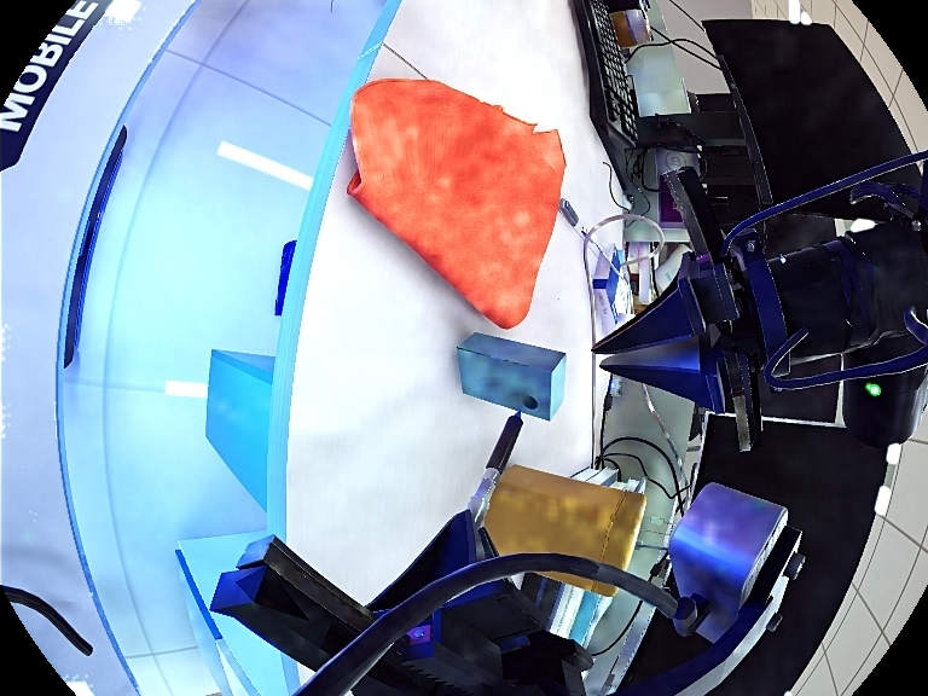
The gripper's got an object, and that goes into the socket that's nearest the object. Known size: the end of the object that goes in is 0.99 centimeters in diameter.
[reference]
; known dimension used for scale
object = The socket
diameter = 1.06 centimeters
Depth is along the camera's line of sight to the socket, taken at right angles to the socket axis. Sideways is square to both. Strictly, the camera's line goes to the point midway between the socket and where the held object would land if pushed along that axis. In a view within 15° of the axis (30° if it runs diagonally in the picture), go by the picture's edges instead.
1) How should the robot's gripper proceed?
Swing the object's tail end 11 deg to the left and 6 deg further from the camera, pivoting on its leading end. Shift the object 1.9 mm to the right and 4.9 mm nearer to the camera. Then slide it straight in.
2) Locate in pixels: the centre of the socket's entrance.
(529, 402)
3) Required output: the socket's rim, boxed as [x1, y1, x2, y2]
[522, 395, 537, 409]
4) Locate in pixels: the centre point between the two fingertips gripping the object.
(467, 525)
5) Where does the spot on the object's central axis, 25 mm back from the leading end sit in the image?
(508, 437)
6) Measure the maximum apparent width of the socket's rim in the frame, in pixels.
17
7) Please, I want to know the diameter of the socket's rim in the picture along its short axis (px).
12
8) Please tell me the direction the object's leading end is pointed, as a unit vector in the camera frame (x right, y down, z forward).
[0.38, -0.50, 0.78]
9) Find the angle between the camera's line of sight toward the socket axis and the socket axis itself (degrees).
46
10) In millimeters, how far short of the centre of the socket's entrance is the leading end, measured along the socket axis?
6.1 mm
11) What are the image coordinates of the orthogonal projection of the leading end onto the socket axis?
(525, 408)
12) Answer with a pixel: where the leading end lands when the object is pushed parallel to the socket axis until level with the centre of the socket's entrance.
(524, 404)
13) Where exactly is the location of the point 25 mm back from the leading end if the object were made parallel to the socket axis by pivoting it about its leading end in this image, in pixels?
(499, 435)
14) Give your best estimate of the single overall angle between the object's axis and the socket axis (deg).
12
